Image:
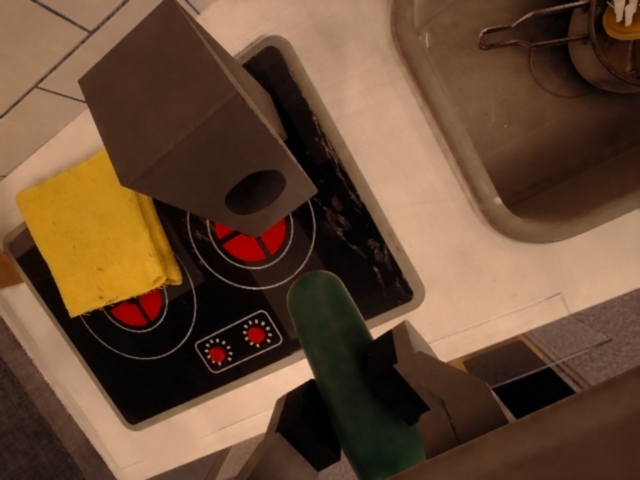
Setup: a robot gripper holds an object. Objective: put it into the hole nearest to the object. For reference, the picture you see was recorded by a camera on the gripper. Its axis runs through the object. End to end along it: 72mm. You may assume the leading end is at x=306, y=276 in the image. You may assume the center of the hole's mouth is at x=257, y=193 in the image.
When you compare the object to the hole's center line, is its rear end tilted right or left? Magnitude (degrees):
Left, 6°
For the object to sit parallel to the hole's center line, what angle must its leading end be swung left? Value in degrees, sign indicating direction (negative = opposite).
6
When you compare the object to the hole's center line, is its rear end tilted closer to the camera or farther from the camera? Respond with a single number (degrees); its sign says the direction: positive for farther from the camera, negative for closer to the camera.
-13
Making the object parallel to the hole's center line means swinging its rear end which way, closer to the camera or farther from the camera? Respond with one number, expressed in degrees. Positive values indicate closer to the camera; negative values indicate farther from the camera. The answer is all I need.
-13
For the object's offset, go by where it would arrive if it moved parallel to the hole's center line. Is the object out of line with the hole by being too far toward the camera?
No
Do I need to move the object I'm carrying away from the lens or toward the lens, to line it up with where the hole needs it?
I need to move it toward the lens.
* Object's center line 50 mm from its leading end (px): x=368, y=409
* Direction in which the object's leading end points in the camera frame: [-0.41, -0.75, 0.52]
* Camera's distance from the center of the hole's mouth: 11.2 cm
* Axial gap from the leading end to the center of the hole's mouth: 34.8 mm
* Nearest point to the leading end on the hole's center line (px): x=302, y=266
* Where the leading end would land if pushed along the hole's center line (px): x=266, y=210
